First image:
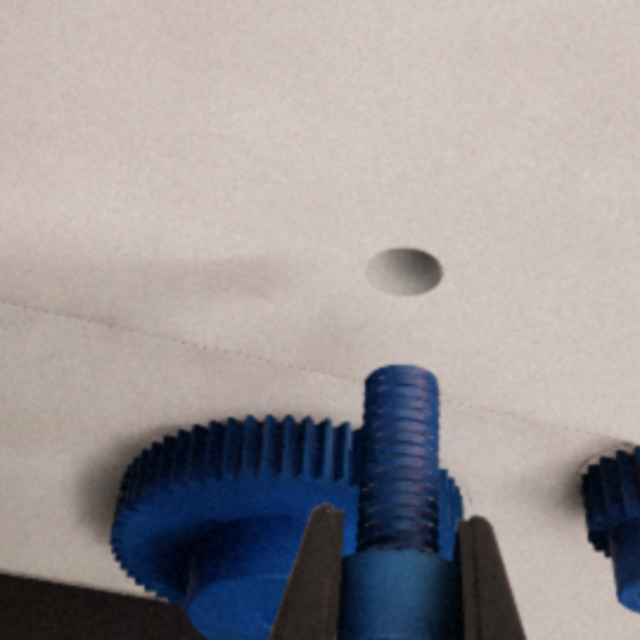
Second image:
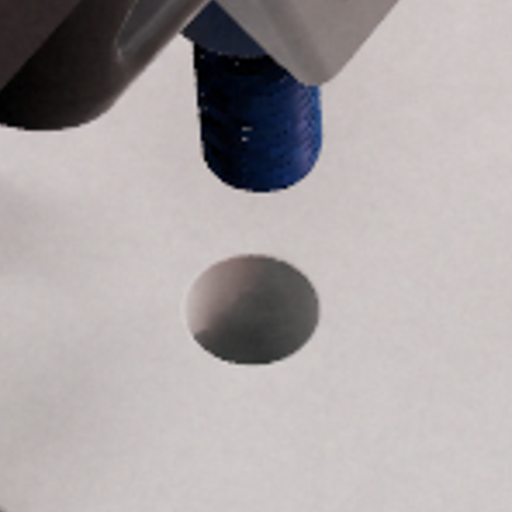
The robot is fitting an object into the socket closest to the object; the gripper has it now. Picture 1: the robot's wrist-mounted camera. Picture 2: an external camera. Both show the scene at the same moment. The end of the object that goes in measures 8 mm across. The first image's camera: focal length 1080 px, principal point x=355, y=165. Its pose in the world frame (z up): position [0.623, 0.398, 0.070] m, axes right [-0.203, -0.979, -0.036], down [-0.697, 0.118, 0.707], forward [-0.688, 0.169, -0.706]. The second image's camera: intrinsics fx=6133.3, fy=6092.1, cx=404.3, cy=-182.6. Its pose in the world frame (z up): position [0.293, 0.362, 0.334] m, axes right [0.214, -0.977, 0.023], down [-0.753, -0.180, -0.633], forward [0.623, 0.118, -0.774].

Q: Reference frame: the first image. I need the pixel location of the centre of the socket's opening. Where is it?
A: x=403, y=273

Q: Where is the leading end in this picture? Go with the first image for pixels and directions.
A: x=402, y=383

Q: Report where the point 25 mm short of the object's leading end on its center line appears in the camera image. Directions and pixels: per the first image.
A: x=395, y=627

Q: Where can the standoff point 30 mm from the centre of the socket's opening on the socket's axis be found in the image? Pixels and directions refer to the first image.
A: x=401, y=510

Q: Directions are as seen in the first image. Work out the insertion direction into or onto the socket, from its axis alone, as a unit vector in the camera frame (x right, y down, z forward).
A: [0.04, -0.71, 0.71]

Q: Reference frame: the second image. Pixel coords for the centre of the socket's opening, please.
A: x=251, y=309

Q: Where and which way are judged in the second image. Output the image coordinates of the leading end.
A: x=262, y=147

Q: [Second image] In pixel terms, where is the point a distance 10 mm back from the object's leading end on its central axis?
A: x=256, y=64

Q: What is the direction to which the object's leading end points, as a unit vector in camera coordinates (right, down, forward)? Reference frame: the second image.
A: [0.02, 0.58, 0.81]

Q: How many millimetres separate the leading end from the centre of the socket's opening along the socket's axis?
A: 16.5 mm

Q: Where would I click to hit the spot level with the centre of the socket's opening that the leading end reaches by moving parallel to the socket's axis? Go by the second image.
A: x=261, y=288

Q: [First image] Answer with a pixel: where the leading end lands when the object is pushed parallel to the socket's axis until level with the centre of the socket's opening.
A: x=403, y=263

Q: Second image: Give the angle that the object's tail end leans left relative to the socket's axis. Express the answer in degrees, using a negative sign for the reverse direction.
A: 3

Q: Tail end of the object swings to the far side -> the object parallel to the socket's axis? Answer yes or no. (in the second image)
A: Yes

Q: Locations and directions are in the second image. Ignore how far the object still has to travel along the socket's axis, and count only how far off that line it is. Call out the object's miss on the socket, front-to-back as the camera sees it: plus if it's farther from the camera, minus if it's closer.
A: +1.7 mm

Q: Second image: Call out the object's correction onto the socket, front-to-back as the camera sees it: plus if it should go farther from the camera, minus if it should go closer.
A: -1.7 mm

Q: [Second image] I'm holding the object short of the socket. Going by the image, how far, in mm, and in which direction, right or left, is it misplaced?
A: 0.7 mm, right

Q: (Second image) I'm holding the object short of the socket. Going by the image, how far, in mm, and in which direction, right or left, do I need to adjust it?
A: 0.7 mm, left

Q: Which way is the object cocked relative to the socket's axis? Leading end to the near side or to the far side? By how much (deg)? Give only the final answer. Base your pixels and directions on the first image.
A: Near side, 4°

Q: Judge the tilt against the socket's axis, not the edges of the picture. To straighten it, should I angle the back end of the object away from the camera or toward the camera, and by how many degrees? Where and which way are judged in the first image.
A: Toward the camera, 4 degrees
